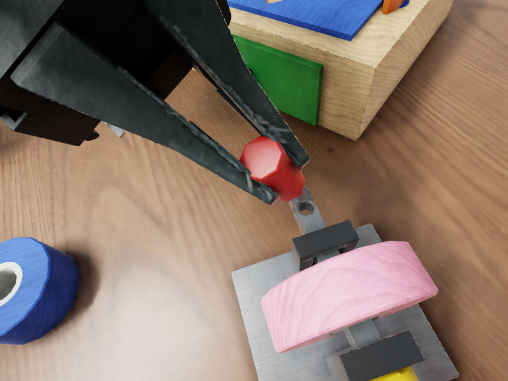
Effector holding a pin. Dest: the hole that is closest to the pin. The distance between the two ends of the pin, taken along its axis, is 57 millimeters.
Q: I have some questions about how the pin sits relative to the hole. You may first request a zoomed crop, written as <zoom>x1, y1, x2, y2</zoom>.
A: <zoom>240, 120, 340, 220</zoom>
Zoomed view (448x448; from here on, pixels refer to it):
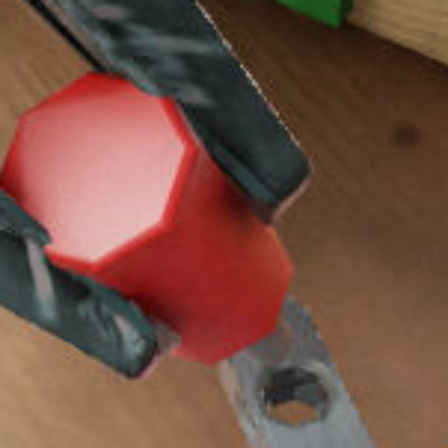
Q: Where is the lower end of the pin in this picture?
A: [280, 354]
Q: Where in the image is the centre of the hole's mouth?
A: [295, 391]
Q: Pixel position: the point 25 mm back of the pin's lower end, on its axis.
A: [216, 290]
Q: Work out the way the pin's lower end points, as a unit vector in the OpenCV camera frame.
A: [0.39, 0.27, 0.88]
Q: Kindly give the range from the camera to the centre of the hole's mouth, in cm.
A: 14.8 cm
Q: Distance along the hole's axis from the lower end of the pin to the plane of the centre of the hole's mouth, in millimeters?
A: 4.7 mm
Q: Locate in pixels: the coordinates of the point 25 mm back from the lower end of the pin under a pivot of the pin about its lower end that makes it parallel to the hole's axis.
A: [284, 228]
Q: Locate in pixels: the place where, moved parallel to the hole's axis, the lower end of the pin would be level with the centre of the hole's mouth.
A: [280, 373]
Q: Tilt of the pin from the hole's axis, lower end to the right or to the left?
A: right
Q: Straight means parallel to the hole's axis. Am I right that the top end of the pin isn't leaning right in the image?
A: Yes
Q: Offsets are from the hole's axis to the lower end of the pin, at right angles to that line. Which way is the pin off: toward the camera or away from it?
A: Away from the camera, 2.1 mm.
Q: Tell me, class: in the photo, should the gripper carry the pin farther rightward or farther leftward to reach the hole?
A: It should carry it farther rightward.
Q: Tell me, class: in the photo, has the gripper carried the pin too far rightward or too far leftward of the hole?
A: It has carried it too far leftward.
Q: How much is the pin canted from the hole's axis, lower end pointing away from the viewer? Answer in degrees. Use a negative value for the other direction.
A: 15
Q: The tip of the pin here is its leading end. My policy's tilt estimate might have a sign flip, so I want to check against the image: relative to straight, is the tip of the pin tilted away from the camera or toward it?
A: The tip is tilted away from the camera.
